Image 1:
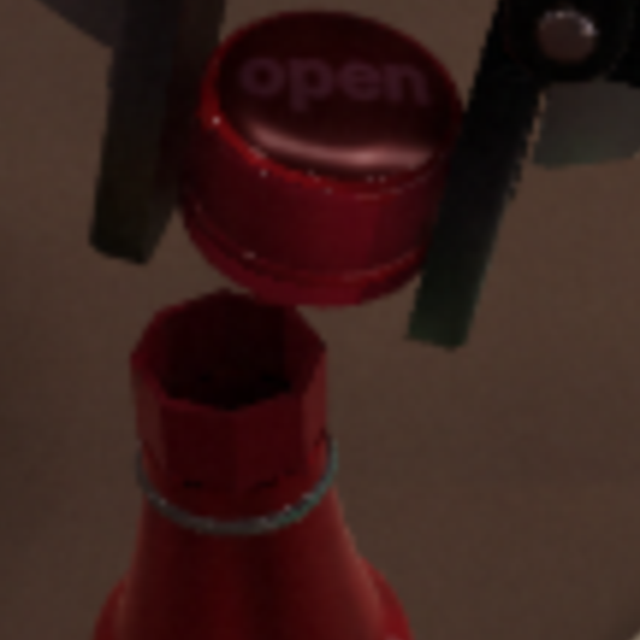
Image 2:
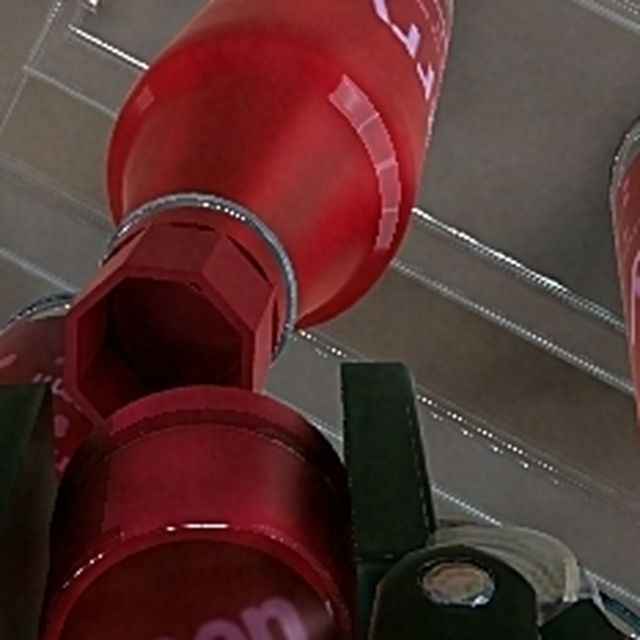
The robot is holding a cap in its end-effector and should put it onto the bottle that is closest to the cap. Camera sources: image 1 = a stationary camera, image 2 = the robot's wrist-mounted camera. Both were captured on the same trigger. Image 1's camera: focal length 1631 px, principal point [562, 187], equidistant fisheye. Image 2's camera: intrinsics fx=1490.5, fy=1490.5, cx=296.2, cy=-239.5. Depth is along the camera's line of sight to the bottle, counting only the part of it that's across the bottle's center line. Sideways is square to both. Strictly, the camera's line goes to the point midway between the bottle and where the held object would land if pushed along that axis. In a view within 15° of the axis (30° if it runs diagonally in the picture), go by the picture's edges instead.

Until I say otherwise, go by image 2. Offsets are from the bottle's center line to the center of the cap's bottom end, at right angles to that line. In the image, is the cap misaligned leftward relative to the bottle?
No

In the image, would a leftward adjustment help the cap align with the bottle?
Yes

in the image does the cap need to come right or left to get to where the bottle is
left

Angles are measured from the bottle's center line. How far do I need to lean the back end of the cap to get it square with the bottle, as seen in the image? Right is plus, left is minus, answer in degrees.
-13°

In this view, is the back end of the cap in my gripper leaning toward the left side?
No

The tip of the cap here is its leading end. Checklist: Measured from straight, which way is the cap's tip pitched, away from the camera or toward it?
The tip is pitched 3° toward the camera.

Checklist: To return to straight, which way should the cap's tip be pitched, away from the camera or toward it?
The tip should be pitched 3° away from the camera.

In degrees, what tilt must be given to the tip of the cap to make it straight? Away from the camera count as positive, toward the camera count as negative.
+3°
